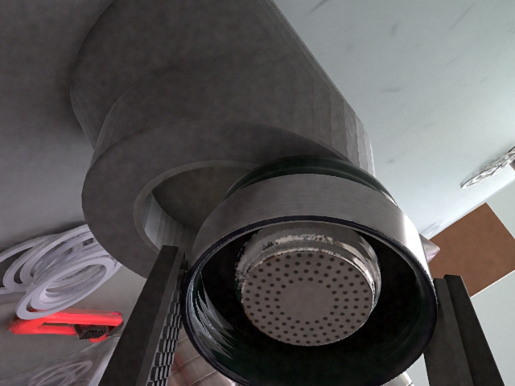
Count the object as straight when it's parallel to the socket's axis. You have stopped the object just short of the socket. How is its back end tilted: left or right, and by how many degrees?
Left, 2°
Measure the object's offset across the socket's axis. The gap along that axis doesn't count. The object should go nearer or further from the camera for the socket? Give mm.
Further, 11 mm.
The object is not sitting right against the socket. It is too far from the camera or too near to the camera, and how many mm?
Too near to the camera, by 11 mm.
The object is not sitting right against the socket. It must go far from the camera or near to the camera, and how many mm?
Far from the camera, by 11 mm.
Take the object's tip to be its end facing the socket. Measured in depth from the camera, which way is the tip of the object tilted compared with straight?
Away from the camera
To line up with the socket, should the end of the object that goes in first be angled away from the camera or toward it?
toward
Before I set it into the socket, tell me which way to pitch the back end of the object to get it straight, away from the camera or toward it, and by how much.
Away from the camera by 16°
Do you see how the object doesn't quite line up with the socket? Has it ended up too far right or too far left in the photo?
It's ended up too far right.
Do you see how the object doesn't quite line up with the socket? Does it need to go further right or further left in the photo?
It needs to go further left.
